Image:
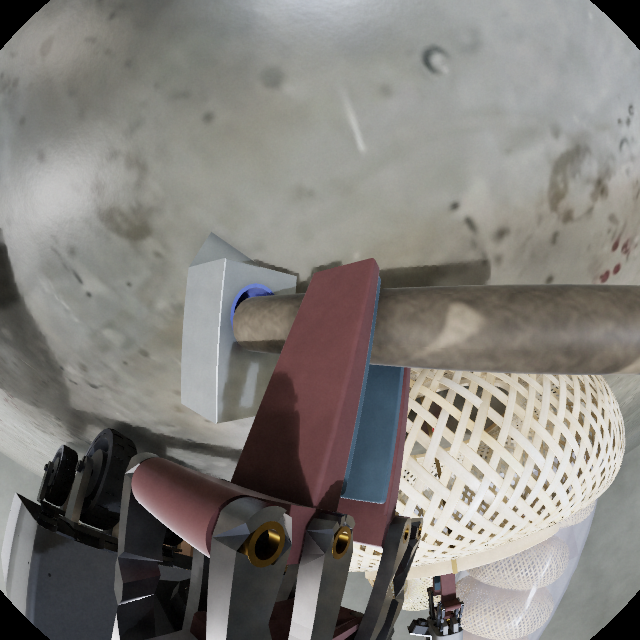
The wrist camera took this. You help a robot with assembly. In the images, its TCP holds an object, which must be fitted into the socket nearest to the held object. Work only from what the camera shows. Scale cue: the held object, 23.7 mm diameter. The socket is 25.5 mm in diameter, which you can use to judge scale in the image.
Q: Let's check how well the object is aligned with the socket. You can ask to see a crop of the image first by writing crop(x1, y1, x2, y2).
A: crop(190, 200, 430, 440)
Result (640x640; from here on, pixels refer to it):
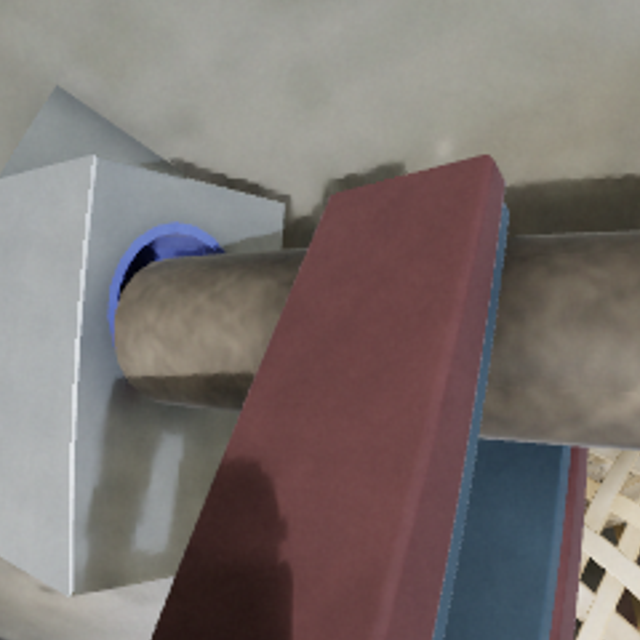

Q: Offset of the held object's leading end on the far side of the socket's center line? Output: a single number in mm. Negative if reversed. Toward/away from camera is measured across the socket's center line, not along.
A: -3

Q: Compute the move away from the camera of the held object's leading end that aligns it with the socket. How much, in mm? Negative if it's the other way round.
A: 3

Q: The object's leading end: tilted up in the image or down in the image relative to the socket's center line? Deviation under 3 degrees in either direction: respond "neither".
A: neither

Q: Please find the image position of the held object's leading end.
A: (165, 331)

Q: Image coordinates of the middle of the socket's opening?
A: (179, 309)

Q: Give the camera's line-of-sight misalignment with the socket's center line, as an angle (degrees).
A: 39 degrees

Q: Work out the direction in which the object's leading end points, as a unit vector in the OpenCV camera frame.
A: [-0.78, -0.01, 0.62]

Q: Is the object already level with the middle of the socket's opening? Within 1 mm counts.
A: Yes

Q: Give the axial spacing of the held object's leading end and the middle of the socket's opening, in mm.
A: 0 mm

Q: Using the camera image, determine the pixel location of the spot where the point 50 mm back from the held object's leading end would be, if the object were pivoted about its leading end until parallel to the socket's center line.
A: (422, 347)

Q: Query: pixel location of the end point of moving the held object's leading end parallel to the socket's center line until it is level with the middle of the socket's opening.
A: (164, 330)

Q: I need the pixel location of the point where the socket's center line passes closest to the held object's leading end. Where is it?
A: (180, 309)

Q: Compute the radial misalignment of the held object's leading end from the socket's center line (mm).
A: 5 mm
